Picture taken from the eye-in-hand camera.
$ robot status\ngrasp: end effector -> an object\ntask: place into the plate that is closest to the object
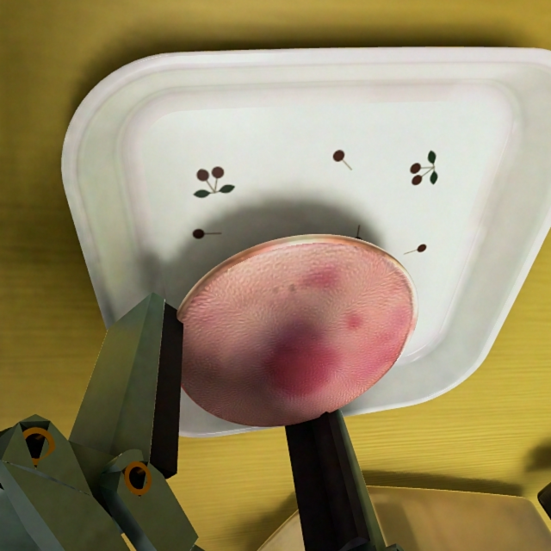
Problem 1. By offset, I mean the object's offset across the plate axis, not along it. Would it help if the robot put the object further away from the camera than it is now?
No
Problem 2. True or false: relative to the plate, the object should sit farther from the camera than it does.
False
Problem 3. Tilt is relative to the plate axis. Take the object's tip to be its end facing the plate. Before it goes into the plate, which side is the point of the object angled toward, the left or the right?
It's angled toward the left.
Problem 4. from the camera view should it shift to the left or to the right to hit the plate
to the right
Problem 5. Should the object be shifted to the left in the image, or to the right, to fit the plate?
It should be shifted to the right.
